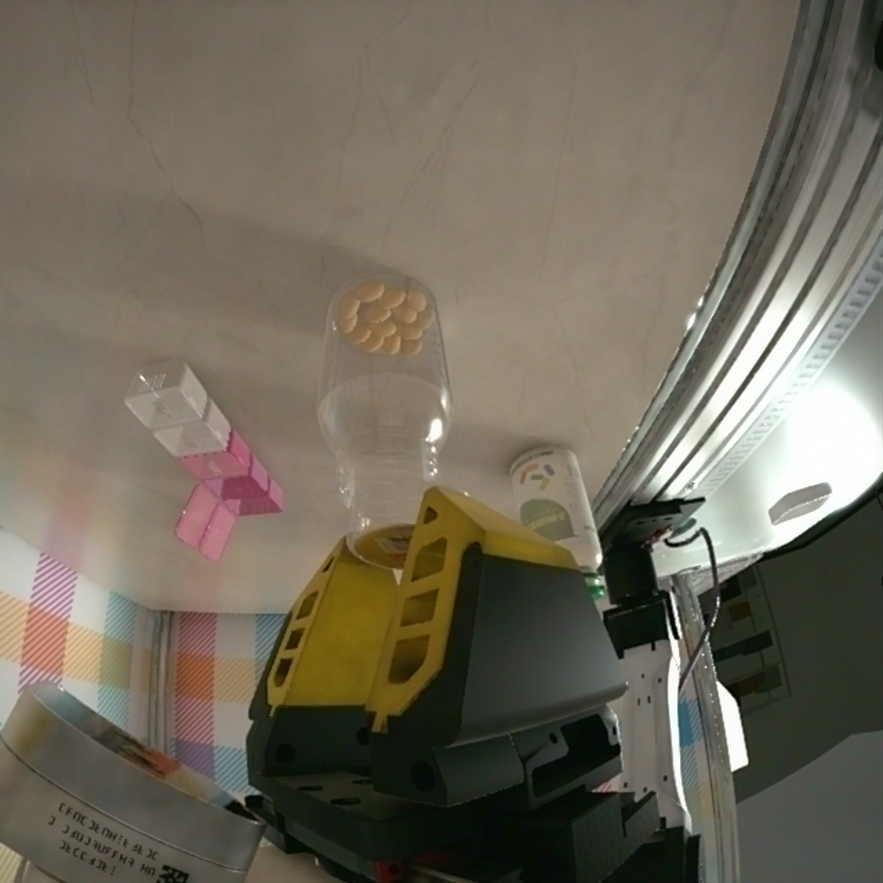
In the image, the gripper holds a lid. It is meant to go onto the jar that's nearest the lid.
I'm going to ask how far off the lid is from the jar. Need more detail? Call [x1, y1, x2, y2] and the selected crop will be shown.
[270, 390, 550, 670]
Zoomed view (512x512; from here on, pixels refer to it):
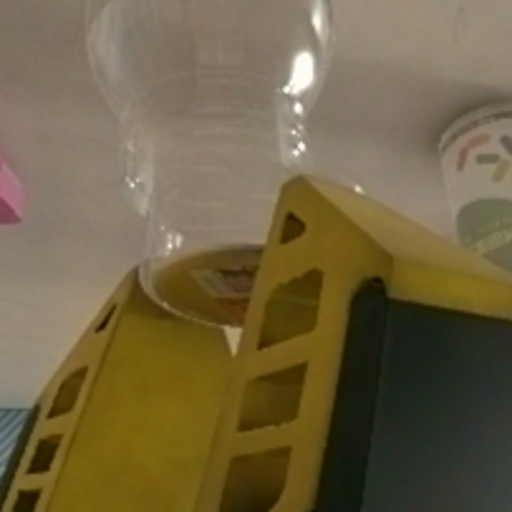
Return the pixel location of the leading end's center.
(261, 213)
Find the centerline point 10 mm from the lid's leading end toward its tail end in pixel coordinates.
(257, 266)
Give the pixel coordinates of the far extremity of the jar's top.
(219, 231)
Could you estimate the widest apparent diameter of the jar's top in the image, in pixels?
187
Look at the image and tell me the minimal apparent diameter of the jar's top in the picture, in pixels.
85
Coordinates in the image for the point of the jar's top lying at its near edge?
(210, 145)
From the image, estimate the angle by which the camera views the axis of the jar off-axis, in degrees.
63
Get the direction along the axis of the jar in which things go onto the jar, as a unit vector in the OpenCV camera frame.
[-0.10, -0.83, 0.55]
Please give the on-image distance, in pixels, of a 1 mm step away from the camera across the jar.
2.6
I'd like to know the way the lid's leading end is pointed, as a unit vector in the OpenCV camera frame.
[0.03, -0.80, 0.59]
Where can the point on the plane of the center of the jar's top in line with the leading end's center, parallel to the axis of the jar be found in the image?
(259, 182)
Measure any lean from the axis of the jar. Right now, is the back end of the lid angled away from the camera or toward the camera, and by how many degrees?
Toward the camera, 2 degrees
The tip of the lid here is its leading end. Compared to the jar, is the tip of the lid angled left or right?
Right.
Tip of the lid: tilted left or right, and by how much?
Right by 7°
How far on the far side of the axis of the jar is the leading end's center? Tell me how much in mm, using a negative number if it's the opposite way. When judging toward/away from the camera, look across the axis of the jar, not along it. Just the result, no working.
-3.0
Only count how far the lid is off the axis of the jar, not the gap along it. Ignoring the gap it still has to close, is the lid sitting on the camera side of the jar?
Yes
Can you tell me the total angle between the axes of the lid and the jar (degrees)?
8
